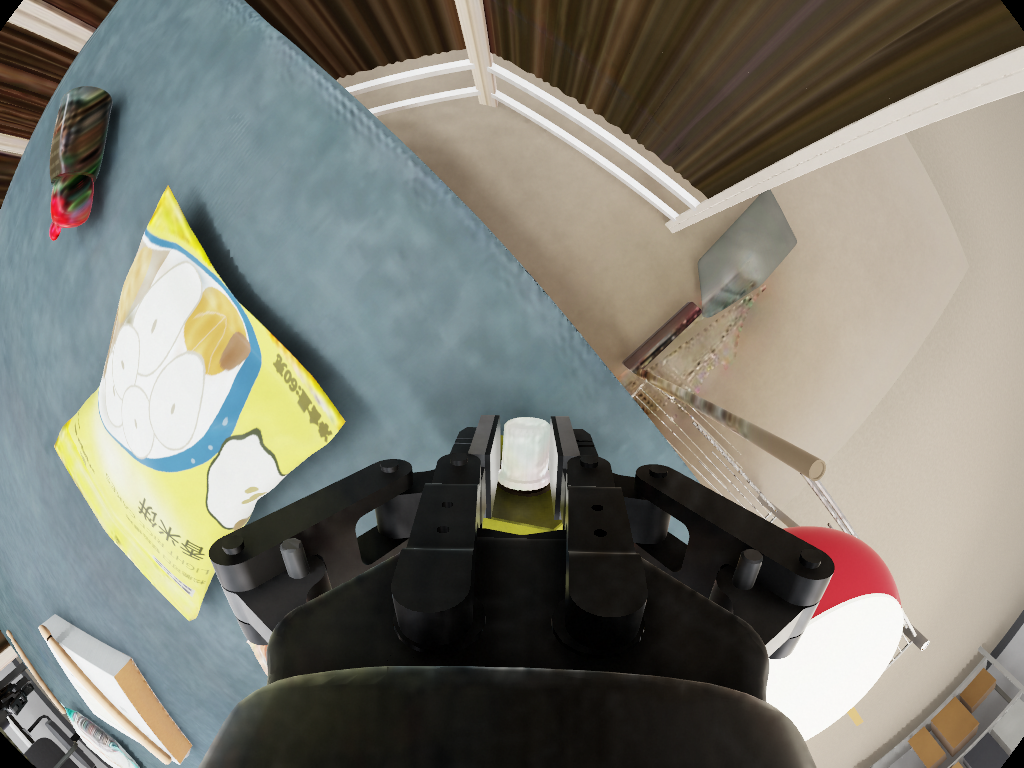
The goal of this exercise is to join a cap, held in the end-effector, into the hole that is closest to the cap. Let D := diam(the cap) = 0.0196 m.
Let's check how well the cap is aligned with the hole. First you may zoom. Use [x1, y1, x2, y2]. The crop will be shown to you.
[440, 360, 620, 540]
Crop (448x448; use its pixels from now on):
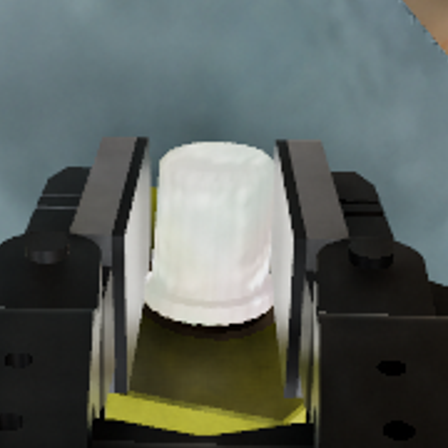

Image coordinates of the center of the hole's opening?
(206, 289)

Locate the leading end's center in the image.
(209, 300)

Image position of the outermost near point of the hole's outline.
(199, 332)

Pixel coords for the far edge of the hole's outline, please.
(212, 249)

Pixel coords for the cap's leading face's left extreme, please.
(142, 296)

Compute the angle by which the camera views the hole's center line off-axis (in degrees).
52

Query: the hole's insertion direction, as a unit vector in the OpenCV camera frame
[-0.10, 0.89, 0.44]

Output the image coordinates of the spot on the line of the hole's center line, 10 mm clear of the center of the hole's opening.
(214, 238)

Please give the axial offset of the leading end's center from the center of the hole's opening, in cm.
0.39

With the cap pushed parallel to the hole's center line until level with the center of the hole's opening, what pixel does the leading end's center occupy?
(206, 319)

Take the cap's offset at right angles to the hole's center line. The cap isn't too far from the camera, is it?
No, it isn't.

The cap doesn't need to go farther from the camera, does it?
Yes, it does.

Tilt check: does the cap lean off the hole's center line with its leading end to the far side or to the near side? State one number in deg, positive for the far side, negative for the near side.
-14

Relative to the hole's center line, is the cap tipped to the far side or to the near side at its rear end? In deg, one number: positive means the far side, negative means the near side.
14

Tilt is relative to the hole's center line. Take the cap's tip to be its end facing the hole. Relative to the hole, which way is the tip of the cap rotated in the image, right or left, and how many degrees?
Right, 6 degrees

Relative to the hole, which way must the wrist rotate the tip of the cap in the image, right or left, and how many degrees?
Left, 6 degrees
